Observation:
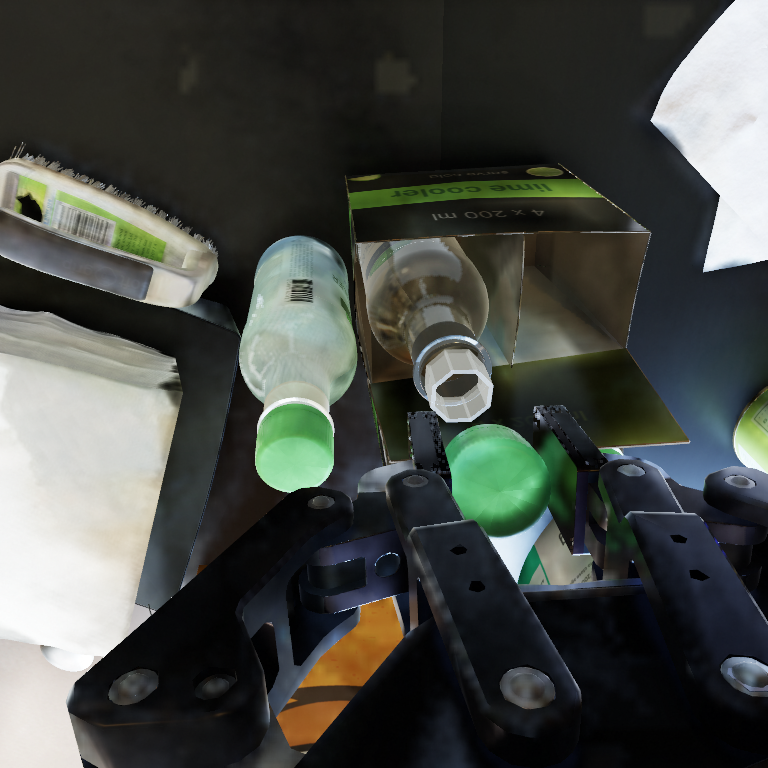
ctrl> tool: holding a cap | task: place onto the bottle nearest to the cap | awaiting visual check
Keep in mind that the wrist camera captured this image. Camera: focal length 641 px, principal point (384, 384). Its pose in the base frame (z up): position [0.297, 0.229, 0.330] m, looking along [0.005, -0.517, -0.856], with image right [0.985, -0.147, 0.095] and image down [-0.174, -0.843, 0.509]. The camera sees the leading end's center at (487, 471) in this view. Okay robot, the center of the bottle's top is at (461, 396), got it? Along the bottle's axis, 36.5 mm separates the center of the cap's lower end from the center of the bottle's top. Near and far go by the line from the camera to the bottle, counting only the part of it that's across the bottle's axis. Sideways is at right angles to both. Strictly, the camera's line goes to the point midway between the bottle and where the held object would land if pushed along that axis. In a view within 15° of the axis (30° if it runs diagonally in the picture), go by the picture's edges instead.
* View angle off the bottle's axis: 34.1°
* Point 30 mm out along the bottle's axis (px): (483, 454)
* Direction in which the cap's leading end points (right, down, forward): [-0.01, -0.15, 0.99]
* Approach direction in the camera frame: [-0.09, -0.51, 0.86]
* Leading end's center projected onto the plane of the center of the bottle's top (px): (460, 398)
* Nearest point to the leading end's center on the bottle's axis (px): (489, 469)

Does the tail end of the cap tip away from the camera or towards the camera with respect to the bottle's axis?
Towards

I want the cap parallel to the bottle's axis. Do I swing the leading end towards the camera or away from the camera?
Towards

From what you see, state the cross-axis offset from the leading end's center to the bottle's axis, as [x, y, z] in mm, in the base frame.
[0.5, 0.4, 0.0]

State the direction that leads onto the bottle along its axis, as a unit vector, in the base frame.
[0.00, 0.00, -1.00]

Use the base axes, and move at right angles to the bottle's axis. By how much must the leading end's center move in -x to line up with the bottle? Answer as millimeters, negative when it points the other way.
-0.5

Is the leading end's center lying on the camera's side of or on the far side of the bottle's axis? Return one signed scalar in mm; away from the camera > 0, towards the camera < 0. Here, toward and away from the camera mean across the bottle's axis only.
0.3

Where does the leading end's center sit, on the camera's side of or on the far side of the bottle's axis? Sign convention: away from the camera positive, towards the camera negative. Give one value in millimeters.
0.3

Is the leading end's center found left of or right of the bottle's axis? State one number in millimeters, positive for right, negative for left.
-0.6
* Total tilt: 22.5°
